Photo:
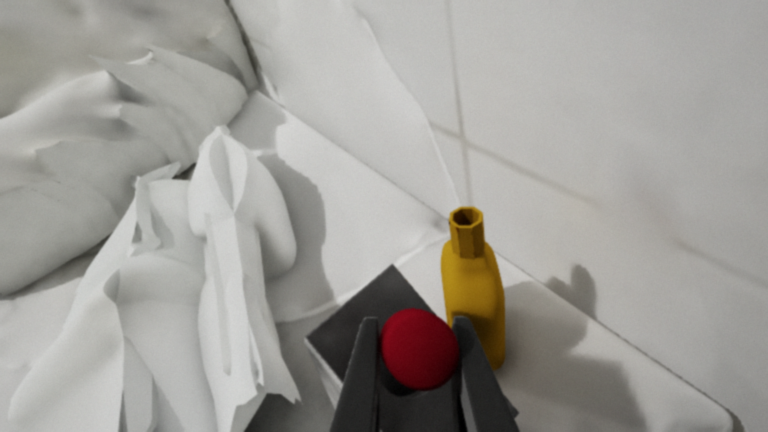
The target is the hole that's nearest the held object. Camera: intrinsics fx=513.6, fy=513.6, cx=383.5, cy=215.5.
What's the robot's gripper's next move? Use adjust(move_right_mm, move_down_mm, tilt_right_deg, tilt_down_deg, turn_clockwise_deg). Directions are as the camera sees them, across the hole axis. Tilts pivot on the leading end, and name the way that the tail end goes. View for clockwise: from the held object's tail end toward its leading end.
adjust(3.6, 4.2, 5, -5, 0)
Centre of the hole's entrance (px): [406, 364]
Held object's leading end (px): [414, 345]
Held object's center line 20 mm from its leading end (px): [427, 351]
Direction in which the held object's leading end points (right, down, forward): [-0.07, 0.19, 0.98]

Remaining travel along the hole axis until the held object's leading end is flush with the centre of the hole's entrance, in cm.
Unclear when looking along the axis: probably 2.00 to 3.70 cm. A side view would help.
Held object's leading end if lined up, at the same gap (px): [429, 363]
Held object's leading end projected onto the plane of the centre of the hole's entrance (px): [394, 349]
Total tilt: 7°
